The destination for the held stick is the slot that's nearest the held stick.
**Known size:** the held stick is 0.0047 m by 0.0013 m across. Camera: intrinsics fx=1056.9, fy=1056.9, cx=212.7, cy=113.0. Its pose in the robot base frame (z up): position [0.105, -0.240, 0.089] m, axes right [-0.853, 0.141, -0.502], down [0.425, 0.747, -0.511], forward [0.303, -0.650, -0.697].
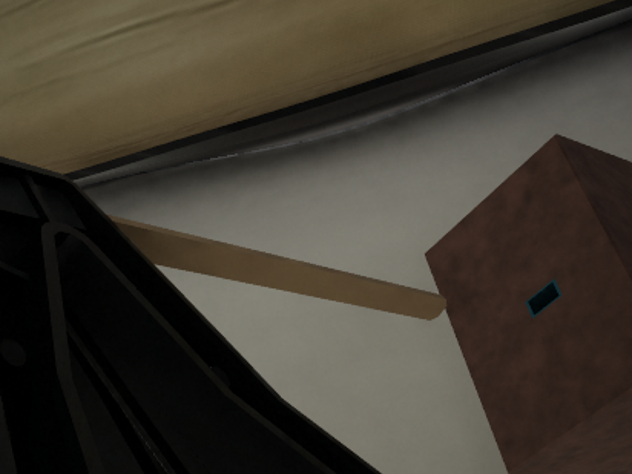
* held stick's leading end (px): (440, 308)
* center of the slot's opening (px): (543, 298)
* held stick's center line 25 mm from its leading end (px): (356, 290)
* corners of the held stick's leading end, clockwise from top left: (445, 295), (450, 300), (434, 321), (429, 316)
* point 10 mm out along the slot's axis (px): (504, 288)
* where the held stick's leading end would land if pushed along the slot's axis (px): (521, 328)
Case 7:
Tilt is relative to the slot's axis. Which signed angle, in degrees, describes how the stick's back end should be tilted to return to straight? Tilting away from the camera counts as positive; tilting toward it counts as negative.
+15.6°
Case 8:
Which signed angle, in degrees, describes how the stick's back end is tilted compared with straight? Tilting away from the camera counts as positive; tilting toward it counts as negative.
-15.6°
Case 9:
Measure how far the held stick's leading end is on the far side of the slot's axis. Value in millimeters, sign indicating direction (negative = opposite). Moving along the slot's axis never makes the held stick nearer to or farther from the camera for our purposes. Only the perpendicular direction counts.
3.5
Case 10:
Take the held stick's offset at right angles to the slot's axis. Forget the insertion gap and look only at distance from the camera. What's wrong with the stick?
Too far from the camera.
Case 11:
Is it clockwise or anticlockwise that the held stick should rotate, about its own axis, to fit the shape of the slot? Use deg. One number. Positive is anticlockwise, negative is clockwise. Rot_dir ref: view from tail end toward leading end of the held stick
-18.2
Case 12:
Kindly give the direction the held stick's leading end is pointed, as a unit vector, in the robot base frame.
[-0.26, -0.18, -0.95]
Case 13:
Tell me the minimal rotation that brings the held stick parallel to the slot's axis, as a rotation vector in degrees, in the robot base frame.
[9, 12, -5]
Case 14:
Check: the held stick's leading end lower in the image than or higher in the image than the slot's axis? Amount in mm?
lower, 6.1 mm
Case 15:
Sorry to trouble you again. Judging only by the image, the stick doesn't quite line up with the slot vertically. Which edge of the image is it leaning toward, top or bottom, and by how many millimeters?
Bottom, 6.1 mm
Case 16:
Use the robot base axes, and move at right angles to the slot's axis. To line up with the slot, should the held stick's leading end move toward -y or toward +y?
-y
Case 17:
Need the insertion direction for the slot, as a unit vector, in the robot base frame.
[-0.45, 0.00, -0.89]
